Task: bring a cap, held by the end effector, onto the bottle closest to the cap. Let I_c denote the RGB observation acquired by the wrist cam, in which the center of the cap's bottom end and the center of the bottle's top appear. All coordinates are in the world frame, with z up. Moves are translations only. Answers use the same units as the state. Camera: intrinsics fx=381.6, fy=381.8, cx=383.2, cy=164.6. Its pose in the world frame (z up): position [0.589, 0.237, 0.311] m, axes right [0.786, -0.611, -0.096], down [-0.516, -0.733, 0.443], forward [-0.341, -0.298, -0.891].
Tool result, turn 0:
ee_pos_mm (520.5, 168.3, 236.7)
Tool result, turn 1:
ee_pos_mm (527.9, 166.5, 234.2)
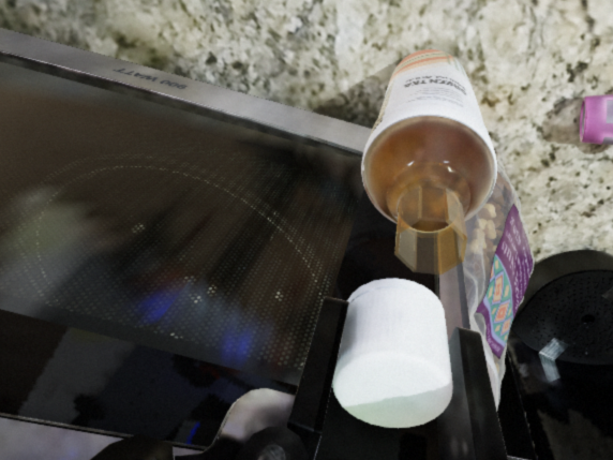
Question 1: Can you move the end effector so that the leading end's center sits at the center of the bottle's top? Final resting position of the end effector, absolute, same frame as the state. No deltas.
(541.9, 166.9, 211.6)
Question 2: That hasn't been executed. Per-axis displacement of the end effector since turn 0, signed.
(7.4, -1.8, -2.5)
